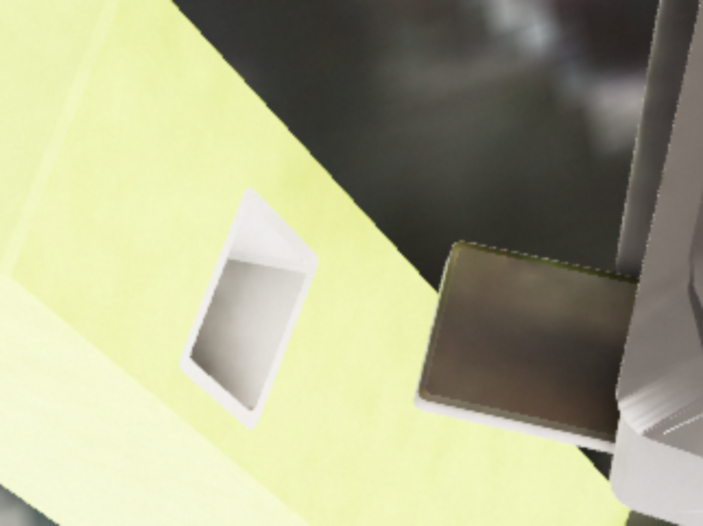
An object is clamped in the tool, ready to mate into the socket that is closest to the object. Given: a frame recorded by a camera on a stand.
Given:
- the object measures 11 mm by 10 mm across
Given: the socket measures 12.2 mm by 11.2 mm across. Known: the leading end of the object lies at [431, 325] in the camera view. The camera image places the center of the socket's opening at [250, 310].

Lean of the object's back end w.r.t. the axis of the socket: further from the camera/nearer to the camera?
Further

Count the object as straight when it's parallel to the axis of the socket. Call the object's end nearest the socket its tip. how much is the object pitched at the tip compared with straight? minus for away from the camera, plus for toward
+27°

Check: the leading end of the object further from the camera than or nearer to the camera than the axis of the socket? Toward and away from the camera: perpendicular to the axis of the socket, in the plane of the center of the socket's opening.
Nearer

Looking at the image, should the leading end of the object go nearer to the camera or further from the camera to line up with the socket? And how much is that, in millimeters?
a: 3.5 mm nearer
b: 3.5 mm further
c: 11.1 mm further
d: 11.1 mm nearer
b

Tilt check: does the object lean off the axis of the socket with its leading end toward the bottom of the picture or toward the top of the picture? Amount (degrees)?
Up, 1°

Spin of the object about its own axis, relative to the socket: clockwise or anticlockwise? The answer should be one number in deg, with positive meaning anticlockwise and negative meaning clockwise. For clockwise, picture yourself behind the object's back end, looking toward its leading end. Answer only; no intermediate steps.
12
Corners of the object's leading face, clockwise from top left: [454, 237], [415, 398], [410, 408], [447, 256]
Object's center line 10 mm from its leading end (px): [578, 357]
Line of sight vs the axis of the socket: 60°
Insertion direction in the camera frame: [-0.76, -0.21, 0.62]
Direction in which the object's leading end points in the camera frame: [-0.95, -0.23, 0.19]
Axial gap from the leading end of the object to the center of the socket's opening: 16.2 mm
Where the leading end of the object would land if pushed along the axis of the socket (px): [230, 286]
